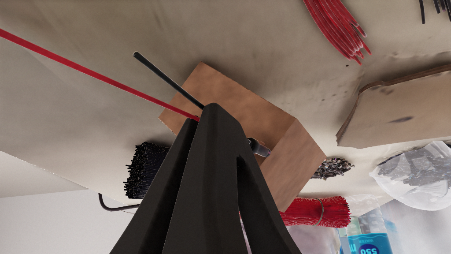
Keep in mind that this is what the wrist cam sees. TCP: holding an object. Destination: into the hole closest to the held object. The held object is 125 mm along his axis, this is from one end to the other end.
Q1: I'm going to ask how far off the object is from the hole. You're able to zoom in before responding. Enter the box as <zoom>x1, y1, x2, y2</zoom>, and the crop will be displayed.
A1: <zoom>210, 110, 310, 210</zoom>
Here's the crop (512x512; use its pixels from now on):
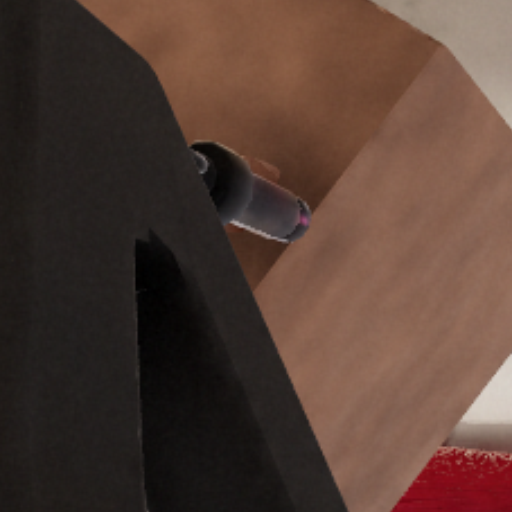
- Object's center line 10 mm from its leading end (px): [231, 191]
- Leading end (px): [293, 221]
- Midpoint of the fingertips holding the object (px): [15, 49]
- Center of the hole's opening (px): [240, 192]
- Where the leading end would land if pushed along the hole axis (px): [300, 226]

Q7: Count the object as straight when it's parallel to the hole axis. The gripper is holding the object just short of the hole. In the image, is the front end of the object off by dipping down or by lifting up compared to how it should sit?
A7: up
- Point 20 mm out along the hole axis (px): [123, 105]
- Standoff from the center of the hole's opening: 1.5 mm

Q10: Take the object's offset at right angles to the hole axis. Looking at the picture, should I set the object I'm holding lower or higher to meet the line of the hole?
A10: higher

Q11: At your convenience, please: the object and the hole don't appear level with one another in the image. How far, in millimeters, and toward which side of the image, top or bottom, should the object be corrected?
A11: Toward the top, 3.8 mm
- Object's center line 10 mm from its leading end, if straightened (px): [240, 181]
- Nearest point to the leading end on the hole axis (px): [232, 186]

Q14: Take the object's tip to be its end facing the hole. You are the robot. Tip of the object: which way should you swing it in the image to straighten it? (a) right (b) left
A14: b
